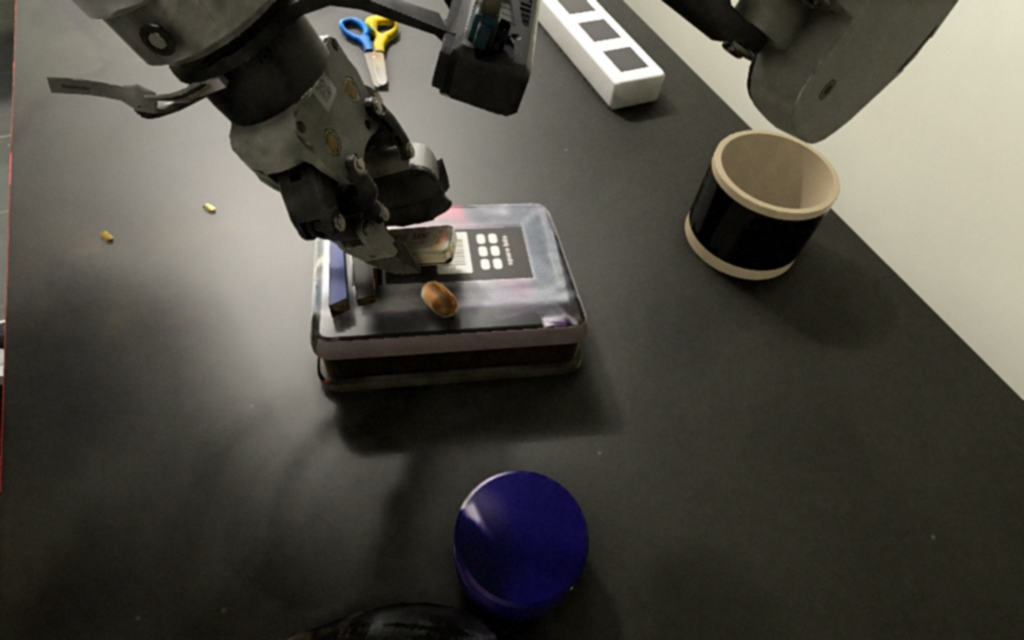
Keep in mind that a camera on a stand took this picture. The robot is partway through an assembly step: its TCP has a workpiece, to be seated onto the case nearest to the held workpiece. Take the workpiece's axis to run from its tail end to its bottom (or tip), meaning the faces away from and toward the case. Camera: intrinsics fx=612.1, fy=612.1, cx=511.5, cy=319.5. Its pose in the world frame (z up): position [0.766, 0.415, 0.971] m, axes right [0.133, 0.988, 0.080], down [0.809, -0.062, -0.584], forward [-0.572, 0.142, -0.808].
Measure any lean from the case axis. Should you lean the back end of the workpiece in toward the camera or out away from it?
toward

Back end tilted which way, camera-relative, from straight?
Away from the camera.

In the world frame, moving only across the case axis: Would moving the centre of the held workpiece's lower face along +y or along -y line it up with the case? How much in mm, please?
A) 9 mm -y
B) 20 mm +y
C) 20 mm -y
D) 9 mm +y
B

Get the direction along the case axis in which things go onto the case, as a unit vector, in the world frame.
[0.00, 0.00, -1.00]

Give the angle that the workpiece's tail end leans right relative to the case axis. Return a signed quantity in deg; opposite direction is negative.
-14

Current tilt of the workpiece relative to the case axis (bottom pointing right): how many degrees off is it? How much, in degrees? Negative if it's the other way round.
14

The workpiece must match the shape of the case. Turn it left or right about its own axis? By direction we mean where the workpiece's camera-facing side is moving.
right

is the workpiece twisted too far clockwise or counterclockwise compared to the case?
clockwise

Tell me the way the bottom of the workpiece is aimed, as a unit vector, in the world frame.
[0.11, 0.23, -0.97]

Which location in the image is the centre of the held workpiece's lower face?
[414, 253]

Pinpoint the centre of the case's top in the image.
[446, 263]

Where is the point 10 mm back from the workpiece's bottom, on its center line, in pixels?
[409, 241]

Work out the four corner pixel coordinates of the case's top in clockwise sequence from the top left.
[321, 209], [554, 201], [584, 322], [313, 340]

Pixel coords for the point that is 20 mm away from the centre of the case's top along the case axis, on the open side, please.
[446, 241]

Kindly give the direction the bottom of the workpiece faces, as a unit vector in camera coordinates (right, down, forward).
[0.17, 0.64, 0.75]

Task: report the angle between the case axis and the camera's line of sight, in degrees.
41°

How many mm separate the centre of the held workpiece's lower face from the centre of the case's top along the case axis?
9 mm

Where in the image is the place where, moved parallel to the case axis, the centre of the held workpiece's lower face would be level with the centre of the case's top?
[414, 262]
